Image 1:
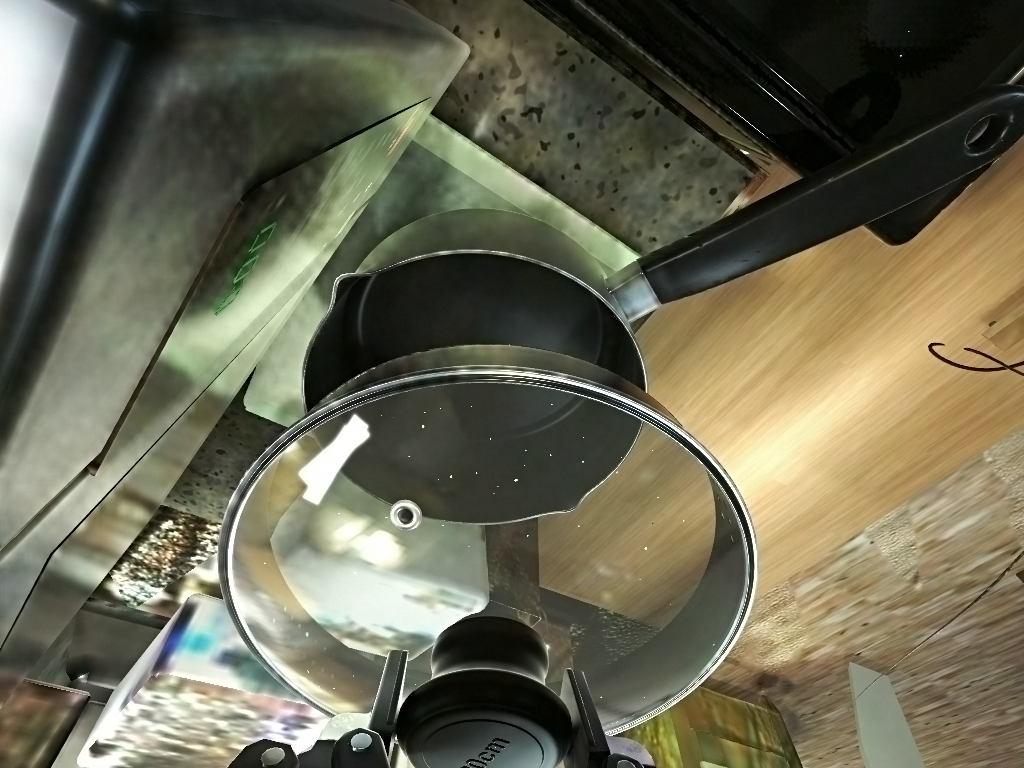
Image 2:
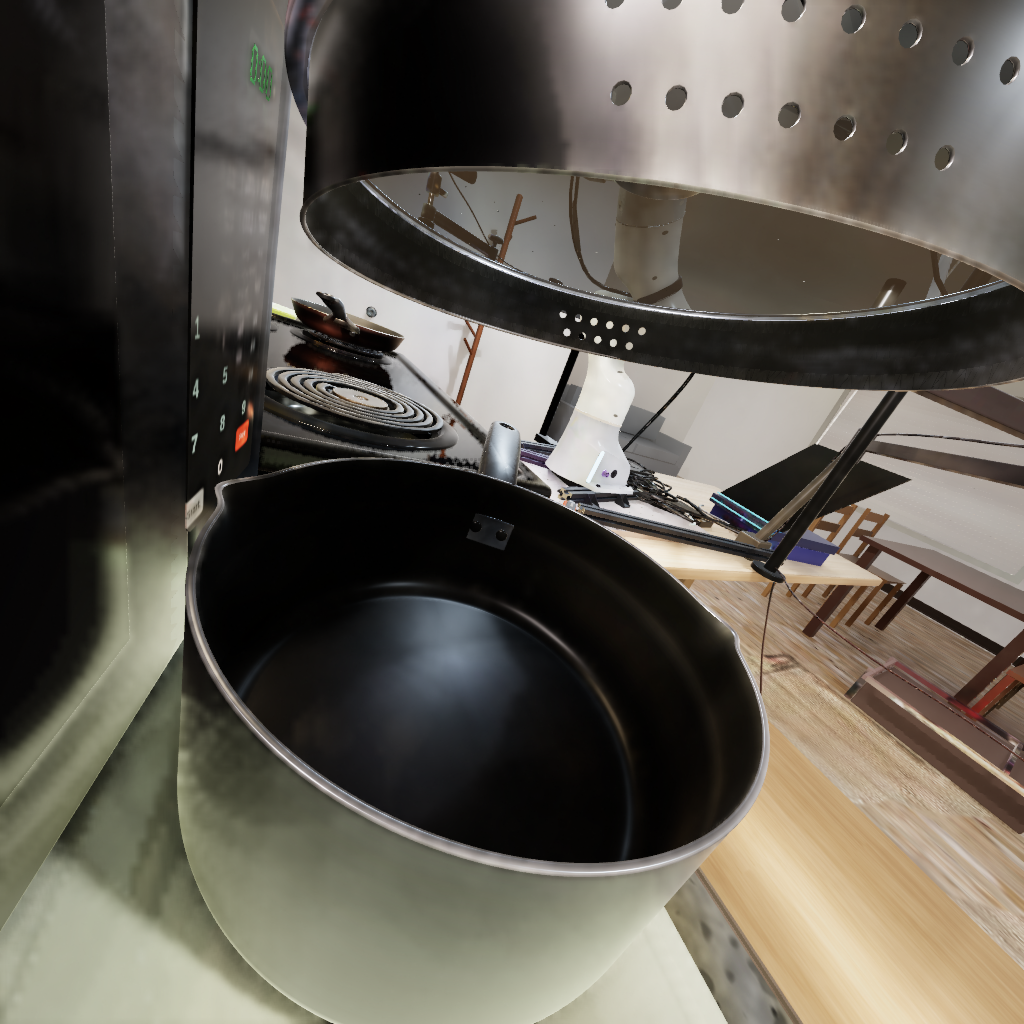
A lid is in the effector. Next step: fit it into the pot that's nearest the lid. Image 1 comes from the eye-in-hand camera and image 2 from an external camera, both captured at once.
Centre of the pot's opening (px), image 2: (508, 565)
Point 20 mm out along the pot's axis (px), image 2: (525, 523)
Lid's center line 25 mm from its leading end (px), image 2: (643, 251)
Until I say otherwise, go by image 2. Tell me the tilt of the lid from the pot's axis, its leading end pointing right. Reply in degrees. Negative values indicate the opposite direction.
8
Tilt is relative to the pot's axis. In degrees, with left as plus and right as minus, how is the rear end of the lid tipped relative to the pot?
+8°
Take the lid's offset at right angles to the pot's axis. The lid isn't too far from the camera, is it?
Yes, it is.
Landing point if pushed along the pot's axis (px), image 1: (497, 414)
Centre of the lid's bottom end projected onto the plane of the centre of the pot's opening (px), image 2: (524, 559)
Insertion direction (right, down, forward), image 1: [-0.01, -0.58, 0.82]
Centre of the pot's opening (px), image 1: (478, 413)
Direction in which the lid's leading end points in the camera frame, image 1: [0.00, -0.44, 0.90]
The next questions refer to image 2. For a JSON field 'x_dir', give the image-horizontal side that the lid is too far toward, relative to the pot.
right
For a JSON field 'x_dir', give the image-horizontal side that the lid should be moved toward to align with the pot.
left
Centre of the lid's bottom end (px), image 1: (493, 549)
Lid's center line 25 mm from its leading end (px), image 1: (491, 596)
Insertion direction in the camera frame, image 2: [-0.34, 0.87, 0.36]
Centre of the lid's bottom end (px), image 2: (621, 331)
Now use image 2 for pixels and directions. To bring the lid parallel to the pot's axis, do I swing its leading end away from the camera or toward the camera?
Away
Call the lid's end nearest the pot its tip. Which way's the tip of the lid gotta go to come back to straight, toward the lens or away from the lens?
Away
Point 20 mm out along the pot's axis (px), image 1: (476, 435)
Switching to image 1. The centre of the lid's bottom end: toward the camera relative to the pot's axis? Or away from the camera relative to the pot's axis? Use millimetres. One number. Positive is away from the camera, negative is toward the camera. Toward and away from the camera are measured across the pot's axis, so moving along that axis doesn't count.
0.2
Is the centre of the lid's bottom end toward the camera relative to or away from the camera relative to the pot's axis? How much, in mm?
0.2 mm away
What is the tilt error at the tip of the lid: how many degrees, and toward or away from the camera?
9° away from the camera
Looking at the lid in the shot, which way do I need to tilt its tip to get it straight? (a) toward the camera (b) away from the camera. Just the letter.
a
